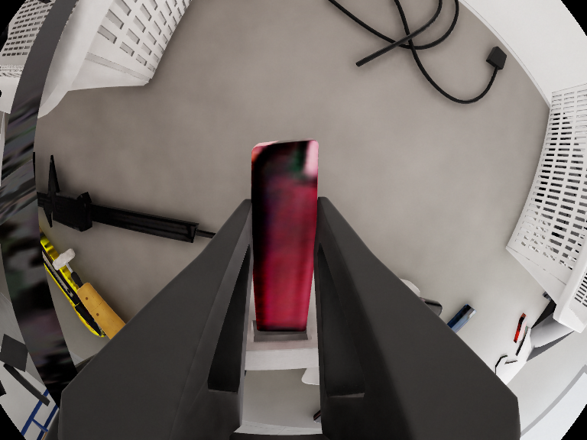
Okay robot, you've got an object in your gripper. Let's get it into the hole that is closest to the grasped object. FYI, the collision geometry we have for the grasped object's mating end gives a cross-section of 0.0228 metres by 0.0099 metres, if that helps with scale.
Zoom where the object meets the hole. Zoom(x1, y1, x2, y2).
zoom(150, 90, 400, 340)
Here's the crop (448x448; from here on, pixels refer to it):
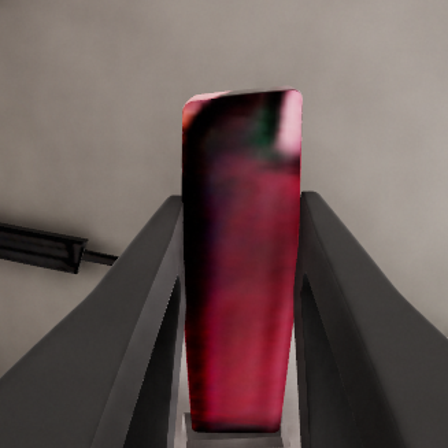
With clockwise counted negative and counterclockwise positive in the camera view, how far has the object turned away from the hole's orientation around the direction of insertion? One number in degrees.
-3°
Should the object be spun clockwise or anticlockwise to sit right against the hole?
anticlockwise
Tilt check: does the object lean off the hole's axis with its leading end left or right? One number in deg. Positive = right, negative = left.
-1
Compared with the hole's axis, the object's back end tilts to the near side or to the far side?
Near side
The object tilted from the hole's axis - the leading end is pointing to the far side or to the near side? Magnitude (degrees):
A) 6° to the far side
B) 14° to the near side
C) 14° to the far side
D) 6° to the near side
A
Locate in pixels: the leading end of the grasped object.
(235, 420)
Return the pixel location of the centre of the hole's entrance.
(234, 430)
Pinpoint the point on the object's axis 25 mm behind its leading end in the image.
(235, 349)
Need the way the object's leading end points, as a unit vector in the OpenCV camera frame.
[-0.03, 0.92, 0.40]
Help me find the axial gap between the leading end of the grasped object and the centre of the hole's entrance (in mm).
3
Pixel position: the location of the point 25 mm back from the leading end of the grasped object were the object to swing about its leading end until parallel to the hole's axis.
(233, 343)
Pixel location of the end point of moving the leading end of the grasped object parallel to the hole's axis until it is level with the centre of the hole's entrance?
(236, 429)
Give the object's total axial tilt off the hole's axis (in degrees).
6
